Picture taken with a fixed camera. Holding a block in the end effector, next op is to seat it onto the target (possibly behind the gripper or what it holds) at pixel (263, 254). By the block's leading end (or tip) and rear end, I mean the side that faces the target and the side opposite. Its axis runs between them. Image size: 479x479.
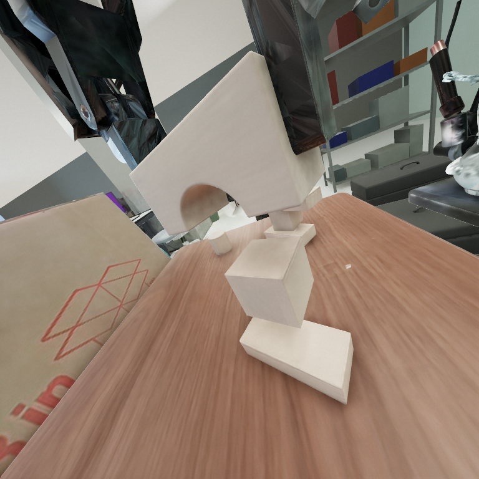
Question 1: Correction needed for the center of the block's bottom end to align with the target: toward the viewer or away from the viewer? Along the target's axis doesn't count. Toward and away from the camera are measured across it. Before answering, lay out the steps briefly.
Leading end at [235, 209], target at [263, 254]
Gap along the axis ≈ 26.1 mm
Pushed straight on, it lands at [257, 261]
Its miss has a component of 4.3 px toward the viewer
Scale that way ≈ 1.15 px/mm
Offset = 4.3 / 1.15 = 3.7 mm
Answer: Away

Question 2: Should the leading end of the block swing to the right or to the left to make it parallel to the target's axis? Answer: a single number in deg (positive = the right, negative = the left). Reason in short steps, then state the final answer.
Leading end at [235, 209]
20 mm back along its center line: [211, 157]
If it were straight, that would be at [213, 156]
The difference has a component of 1.6 px to the left
At about 2.86 px/mm, that's 1.6 / 2.86 = 0.6 mm
Its rear end leans asin(0.6 / 20) = 2° that way, so its leading end points to the right
Answer: -2

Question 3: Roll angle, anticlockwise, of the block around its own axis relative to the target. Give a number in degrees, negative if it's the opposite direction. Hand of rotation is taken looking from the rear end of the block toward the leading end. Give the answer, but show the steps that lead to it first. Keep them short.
Across its leading end, its midline runs from [191, 221] to [316, 185]
Matched to the target, that would run from [189, 222] to [317, 184]
So it's rolled about 2° clockwise
Answer: -2

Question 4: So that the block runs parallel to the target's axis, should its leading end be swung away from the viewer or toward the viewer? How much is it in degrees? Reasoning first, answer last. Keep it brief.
If it were straight, the block would be seen about 76° from end-on
It's seen about 79° from end-on
Its rear end leans 79 - 76 = 3° away from the viewer, so its leading end points toward the viewer
Answer: Away, 3 degrees
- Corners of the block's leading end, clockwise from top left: [168, 236], [209, 210], [325, 172], [302, 206]
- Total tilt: 3 degrees
